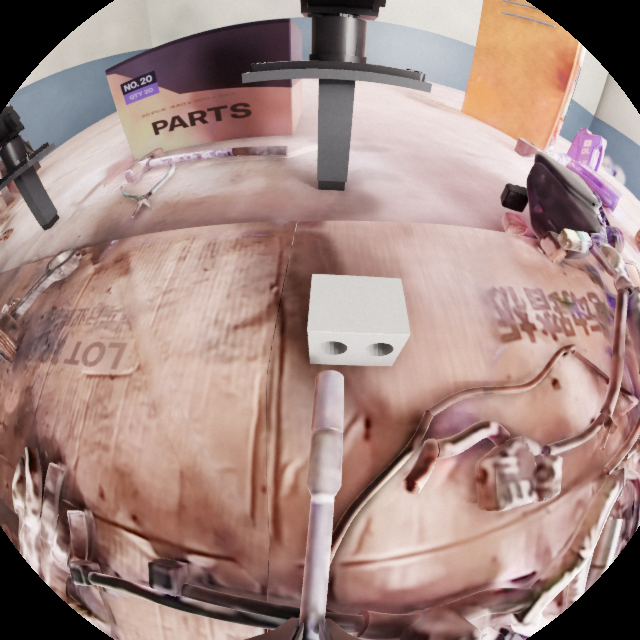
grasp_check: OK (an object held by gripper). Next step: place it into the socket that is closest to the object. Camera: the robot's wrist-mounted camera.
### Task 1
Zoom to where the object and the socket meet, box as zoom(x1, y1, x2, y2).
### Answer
zoom(240, 320, 440, 520)
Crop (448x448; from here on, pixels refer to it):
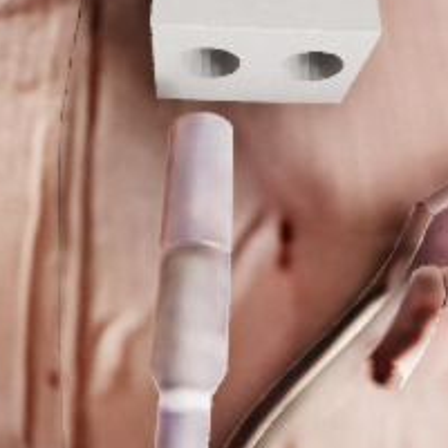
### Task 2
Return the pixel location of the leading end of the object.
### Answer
(201, 128)
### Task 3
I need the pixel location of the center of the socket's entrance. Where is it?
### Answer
(206, 63)
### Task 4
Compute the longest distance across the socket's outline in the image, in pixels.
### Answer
68
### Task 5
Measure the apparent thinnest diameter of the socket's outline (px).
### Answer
30
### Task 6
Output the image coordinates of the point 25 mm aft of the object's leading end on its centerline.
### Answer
(197, 206)
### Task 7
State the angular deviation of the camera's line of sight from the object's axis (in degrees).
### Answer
58
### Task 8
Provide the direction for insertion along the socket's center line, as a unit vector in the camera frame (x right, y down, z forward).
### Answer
[0.05, -0.84, 0.54]
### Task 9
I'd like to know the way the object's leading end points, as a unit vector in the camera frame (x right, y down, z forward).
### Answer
[0.06, -0.71, 0.70]
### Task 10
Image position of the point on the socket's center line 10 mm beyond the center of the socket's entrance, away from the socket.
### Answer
(205, 95)
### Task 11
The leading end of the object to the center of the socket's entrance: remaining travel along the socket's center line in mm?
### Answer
16 mm
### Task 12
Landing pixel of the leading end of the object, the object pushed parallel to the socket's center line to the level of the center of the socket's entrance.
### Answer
(202, 78)
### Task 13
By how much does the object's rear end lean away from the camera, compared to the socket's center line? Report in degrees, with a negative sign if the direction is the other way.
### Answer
-11
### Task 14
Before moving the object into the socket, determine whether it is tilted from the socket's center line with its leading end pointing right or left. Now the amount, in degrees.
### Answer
1° right
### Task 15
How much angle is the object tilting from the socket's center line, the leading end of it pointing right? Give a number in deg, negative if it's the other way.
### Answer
1
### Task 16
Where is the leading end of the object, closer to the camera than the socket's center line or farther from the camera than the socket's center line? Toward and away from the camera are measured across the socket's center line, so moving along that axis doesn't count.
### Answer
farther
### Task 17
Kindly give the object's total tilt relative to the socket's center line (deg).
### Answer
11
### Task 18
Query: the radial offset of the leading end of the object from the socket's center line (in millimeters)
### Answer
10
